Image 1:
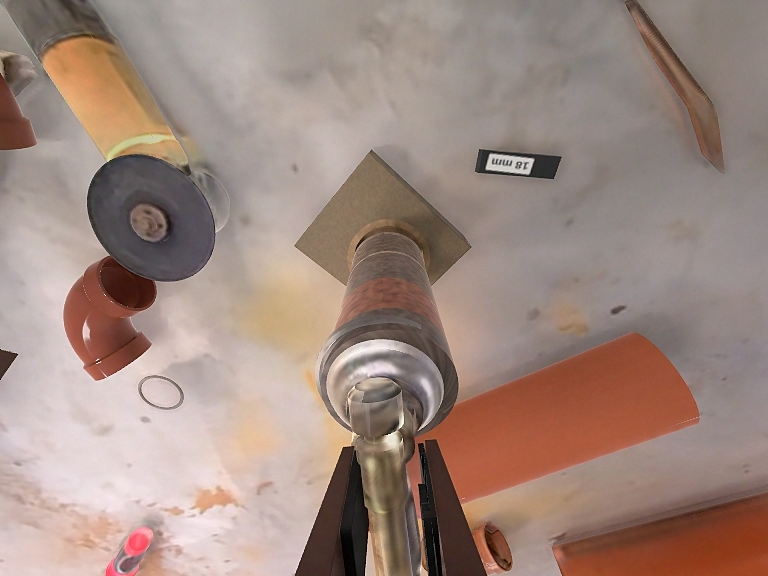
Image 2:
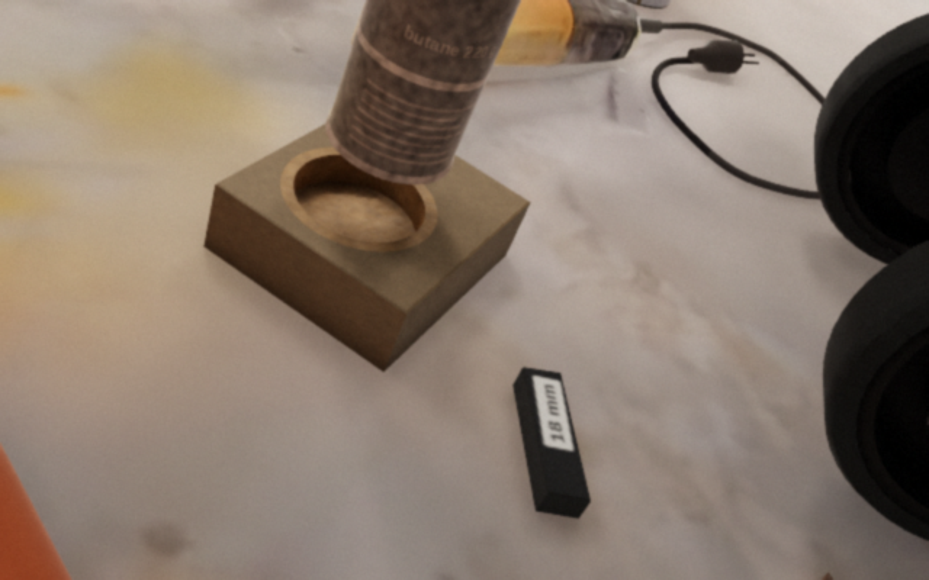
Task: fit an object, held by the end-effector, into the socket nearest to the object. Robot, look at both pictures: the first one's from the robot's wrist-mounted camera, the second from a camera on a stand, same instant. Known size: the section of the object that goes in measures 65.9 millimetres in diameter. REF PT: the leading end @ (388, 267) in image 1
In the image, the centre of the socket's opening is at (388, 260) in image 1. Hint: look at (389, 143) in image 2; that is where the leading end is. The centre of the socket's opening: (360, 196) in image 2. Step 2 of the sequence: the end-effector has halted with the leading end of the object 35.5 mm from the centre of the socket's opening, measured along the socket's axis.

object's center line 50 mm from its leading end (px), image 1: (388, 288)
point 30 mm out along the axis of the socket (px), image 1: (388, 271)
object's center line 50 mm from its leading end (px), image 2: (421, 57)
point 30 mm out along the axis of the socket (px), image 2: (375, 150)
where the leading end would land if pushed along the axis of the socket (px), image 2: (372, 197)
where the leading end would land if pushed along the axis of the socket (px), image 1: (388, 254)

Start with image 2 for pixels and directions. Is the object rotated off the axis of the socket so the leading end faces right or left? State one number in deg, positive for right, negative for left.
-2

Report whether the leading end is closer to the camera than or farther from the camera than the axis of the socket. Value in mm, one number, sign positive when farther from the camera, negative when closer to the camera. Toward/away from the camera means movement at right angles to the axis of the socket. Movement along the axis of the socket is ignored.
2.3

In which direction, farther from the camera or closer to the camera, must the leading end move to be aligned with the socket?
closer

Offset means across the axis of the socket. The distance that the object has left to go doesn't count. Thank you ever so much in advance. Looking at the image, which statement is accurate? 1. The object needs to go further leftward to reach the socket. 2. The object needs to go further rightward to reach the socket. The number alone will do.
1

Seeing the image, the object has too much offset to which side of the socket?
The right
